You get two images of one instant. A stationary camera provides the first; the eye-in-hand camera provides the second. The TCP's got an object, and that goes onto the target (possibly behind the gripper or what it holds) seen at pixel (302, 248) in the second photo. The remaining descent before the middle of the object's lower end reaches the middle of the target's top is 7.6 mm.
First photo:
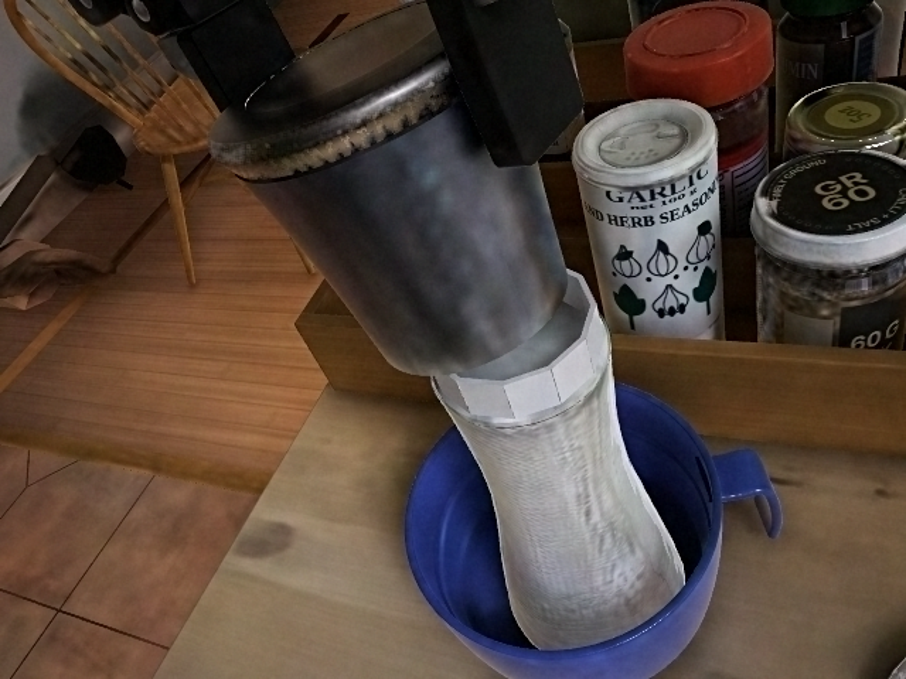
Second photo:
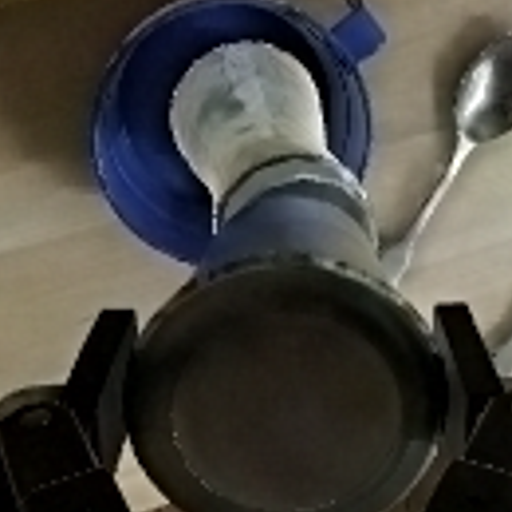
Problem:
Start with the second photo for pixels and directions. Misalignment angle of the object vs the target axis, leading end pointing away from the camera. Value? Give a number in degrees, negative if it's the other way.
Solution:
6
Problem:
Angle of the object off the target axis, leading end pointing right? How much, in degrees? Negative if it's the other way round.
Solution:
9
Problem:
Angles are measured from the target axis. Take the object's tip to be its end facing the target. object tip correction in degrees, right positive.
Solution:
-9
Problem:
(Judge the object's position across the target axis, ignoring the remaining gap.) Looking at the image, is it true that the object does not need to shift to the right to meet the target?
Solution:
No
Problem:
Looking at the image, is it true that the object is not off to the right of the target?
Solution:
Yes
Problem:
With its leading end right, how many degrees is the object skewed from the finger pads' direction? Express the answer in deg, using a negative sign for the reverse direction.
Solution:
0
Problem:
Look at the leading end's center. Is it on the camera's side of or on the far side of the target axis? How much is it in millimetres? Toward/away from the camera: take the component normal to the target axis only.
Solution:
far side, 4 mm
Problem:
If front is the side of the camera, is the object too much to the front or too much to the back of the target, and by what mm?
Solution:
Too much to the back, 4 mm.
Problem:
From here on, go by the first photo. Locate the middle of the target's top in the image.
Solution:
(506, 317)
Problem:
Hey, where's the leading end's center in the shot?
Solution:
(471, 306)
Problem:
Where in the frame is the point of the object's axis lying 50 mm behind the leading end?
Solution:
(378, 116)
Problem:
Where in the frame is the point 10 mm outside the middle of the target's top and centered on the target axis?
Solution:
(496, 287)
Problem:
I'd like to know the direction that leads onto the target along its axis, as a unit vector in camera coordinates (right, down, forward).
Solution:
[0.28, 0.68, 0.67]
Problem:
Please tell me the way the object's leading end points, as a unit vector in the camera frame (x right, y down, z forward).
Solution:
[0.39, 0.74, 0.54]
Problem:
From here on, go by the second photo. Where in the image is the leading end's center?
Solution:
(290, 280)
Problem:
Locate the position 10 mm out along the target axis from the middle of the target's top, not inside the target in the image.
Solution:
(308, 264)
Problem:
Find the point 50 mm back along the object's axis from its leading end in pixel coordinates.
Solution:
(288, 379)
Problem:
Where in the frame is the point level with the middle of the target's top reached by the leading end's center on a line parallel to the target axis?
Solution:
(286, 267)
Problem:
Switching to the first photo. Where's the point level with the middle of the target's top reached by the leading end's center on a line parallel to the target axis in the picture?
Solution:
(479, 328)
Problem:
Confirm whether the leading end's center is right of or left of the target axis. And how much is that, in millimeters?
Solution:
left, 7 mm
